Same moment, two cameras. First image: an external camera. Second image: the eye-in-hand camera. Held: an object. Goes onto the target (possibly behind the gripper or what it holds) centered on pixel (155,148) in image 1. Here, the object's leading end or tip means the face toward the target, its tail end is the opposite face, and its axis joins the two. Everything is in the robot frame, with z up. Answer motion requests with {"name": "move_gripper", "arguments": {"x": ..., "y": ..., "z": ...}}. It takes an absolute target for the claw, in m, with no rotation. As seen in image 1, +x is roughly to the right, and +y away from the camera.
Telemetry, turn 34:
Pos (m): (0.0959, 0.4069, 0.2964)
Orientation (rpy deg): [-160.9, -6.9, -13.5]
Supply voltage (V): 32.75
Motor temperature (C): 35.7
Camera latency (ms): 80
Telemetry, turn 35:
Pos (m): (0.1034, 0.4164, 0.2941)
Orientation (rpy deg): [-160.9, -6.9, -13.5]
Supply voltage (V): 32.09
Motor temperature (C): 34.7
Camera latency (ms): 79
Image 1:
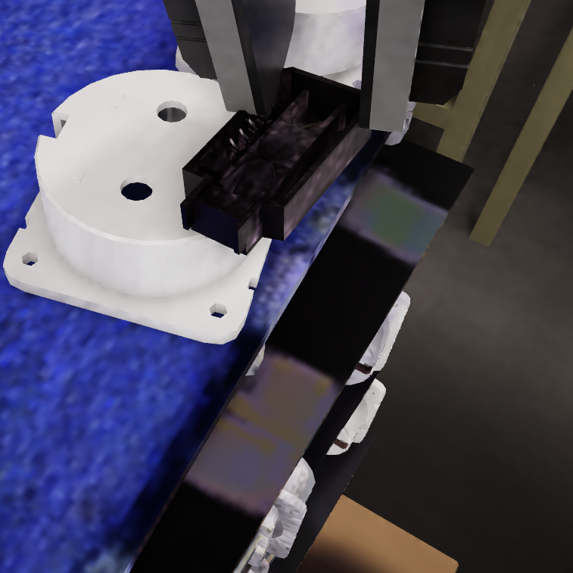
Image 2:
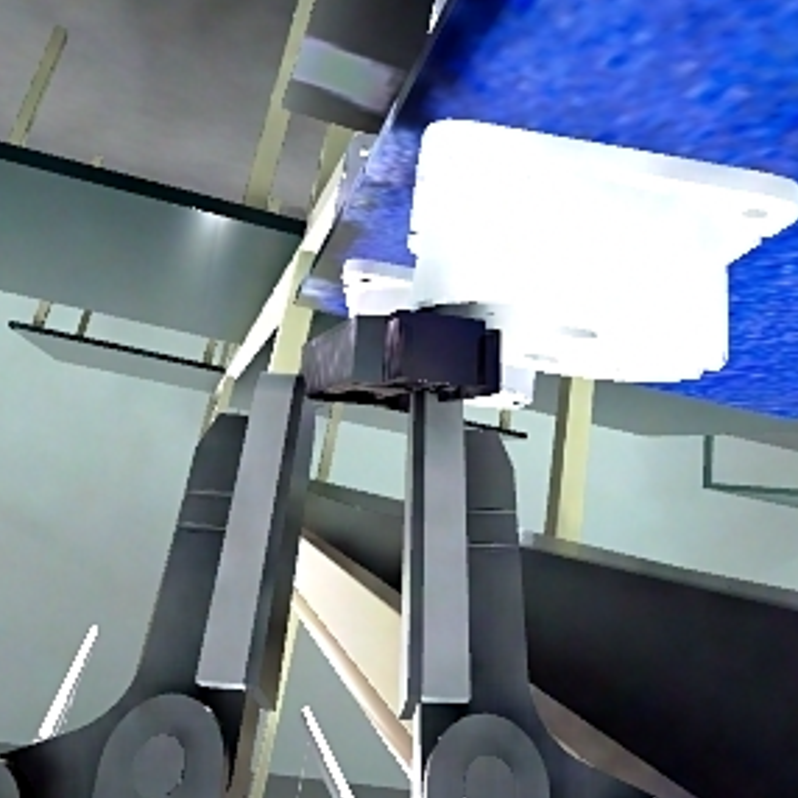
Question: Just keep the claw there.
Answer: {"name": "move_gripper", "arguments": {"x": 0.1034, "y": 0.4164, "z": 0.2941}}

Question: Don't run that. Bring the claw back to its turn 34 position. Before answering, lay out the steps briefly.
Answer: Now at (0.1034, 0.4164, 0.2941)
Move by (-0.0075, -0.0095, 0.0023)
x: 0.1034 - 0.0075 = 0.0959
y: 0.4164 - 0.0095 = 0.4069
z: 0.2941 + 0.0023 = 0.2964
Answer: {"name": "move_gripper", "arguments": {"x": 0.0959, "y": 0.4069, "z": 0.2964}}

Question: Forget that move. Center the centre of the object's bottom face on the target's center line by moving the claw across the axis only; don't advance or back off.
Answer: {"name": "move_gripper", "arguments": {"x": 0.0834, "y": 0.4239, "z": 0.2941}}
